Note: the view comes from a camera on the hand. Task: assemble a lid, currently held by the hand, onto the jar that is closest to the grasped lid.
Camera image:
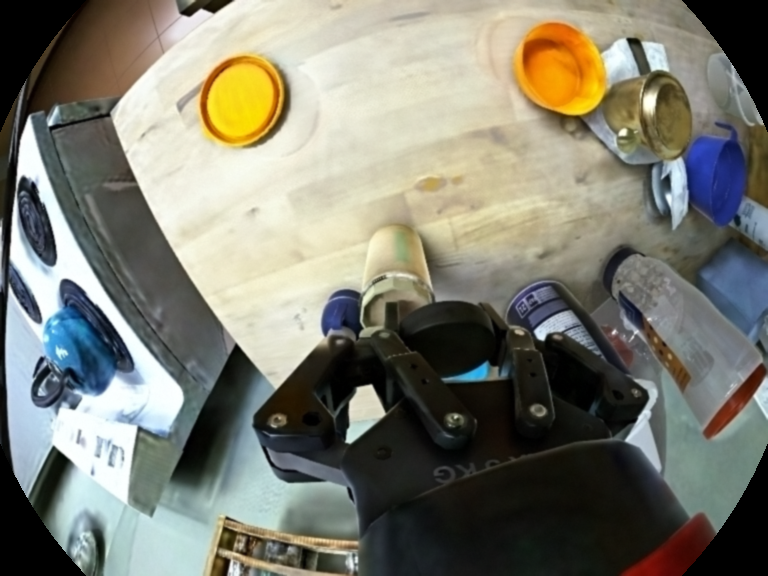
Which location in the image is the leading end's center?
(444, 333)
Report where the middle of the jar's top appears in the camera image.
(397, 318)
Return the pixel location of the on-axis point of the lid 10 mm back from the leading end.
(446, 349)
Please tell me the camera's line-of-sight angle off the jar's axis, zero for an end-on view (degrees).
39
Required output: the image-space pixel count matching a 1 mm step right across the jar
1.7
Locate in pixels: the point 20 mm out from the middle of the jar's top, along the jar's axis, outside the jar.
(397, 342)
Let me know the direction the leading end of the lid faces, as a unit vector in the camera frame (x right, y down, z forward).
[0.02, -0.68, 0.73]
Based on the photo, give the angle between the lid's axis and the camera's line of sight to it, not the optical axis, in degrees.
53
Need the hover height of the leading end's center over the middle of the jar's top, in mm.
20.8
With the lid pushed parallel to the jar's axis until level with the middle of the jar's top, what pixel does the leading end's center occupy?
(439, 309)
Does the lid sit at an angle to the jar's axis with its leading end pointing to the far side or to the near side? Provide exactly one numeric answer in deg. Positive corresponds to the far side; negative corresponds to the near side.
-10
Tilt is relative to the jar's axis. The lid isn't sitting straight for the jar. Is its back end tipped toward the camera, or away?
Away
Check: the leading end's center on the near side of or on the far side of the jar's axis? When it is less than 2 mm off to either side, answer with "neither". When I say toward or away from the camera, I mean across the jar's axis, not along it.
Near side
